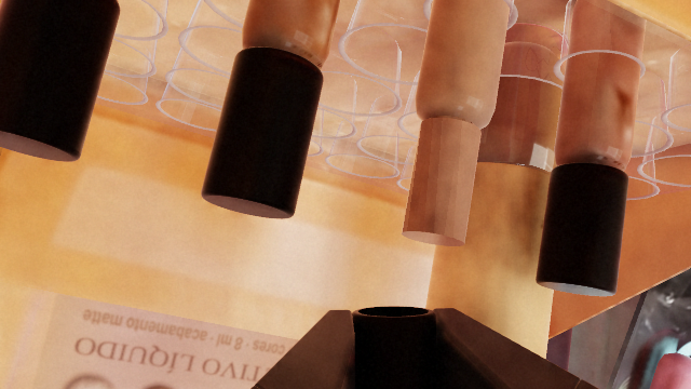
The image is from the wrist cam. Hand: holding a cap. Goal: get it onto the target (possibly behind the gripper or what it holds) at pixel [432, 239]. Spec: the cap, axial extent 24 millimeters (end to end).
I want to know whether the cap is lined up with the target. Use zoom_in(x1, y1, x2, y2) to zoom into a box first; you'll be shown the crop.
zoom_in(290, 169, 510, 389)
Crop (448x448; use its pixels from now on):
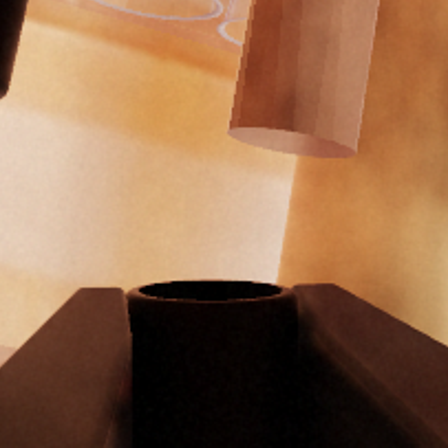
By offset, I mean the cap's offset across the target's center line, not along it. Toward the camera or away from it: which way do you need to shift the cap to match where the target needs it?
Toward
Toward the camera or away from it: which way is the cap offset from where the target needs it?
Away
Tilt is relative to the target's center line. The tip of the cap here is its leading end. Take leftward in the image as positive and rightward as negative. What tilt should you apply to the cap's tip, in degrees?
-10°
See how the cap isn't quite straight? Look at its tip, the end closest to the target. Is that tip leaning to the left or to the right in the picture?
Left
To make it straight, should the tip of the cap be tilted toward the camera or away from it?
The tip should be tilted 11° away from the camera.
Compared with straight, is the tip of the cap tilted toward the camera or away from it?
The tip is tilted 11° toward the camera.
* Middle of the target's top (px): (290, 143)
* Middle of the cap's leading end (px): (210, 289)
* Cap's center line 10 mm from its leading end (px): (212, 408)
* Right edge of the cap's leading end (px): (298, 290)
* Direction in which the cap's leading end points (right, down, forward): [-0.01, -1.00, 0.05]
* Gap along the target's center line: 13 mm
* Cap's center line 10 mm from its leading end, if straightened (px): (189, 409)
